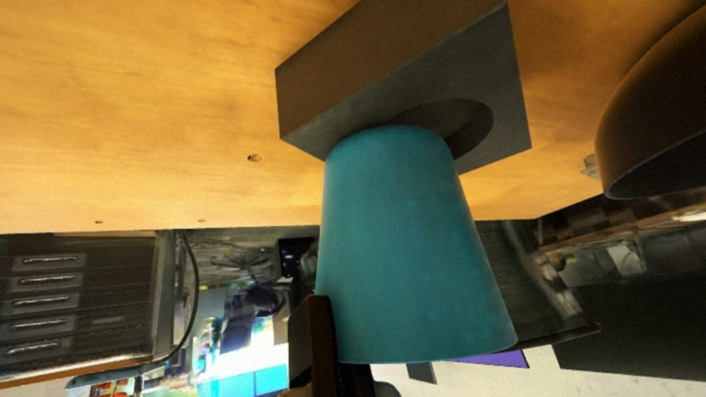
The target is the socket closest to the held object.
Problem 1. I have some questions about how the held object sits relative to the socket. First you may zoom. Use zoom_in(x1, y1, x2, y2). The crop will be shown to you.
zoom_in(170, 7, 560, 397)
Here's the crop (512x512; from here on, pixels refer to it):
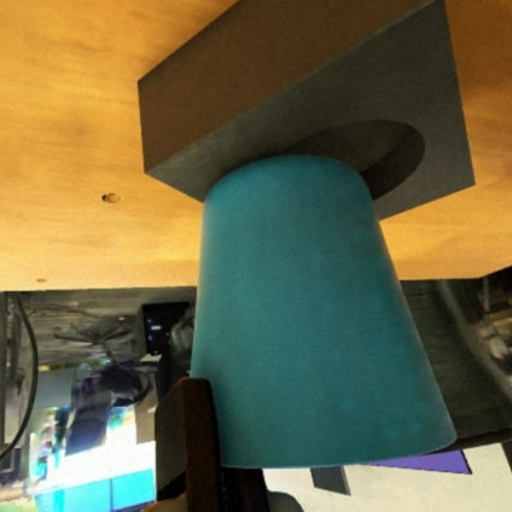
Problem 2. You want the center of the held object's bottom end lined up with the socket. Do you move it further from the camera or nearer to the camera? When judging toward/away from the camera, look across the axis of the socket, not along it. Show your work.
Leading end at [281, 192], socket at [336, 179]
Gap along the axis ≈ 2.8 mm
Pushed straight in, it lands at [280, 186]
Its miss has a component of 8.5 px nearer to the camera
Scale that way ≈ 1.31 px/mm
Offset = 8.5 / 1.31 = 6.5 mm
=> further
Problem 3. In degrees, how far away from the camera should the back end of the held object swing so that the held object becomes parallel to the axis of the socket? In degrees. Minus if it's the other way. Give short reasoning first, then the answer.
If it were straight, the held object would be seen about 61° from end-on
It's seen about 63° from end-on
Its back end leans 63 - 61 = 2° further from the camera, so its leading end points nearer to the camera
=> -2
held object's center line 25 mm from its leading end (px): [289, 256]
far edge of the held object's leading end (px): [293, 219]
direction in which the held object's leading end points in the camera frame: [-0.08, -0.94, 0.33]
